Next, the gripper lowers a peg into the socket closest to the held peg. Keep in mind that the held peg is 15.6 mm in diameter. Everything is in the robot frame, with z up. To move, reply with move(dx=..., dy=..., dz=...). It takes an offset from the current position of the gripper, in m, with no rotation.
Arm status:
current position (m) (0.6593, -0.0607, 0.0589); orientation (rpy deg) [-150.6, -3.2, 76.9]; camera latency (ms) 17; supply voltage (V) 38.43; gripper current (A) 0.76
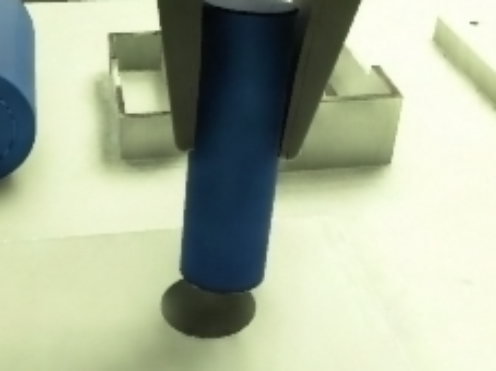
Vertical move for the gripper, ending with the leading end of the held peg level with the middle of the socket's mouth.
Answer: move(dx=0.0000, dy=0.0000, dz=-0.0042)

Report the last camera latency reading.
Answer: 17 ms

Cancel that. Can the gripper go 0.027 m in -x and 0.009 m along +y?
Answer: move(dx=-0.0270, dy=0.0090, dz=0.0000)
